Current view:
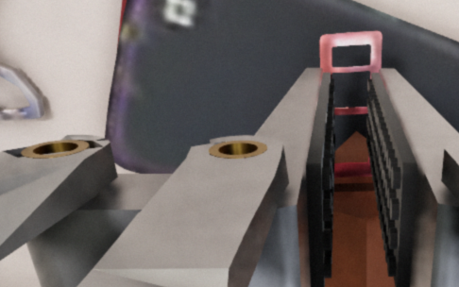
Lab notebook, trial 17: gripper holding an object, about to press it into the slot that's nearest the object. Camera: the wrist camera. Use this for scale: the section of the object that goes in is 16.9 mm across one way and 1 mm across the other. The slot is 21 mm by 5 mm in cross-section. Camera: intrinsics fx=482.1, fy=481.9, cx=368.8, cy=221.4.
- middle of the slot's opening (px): (362, 187)
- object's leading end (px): (349, 177)
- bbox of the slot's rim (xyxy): [326, 182, 400, 192]
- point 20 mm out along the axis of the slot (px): (362, 120)
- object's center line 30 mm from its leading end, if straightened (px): (347, 73)
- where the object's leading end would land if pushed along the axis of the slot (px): (349, 183)
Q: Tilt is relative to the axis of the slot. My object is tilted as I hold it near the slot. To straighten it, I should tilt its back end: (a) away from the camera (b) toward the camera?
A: b
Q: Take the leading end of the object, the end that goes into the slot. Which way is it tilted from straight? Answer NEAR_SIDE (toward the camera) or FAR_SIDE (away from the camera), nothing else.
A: NEAR_SIDE
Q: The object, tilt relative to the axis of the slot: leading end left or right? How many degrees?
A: 0°
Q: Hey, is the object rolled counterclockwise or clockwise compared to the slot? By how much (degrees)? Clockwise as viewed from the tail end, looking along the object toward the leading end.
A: clockwise, 1°
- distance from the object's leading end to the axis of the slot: 4 mm
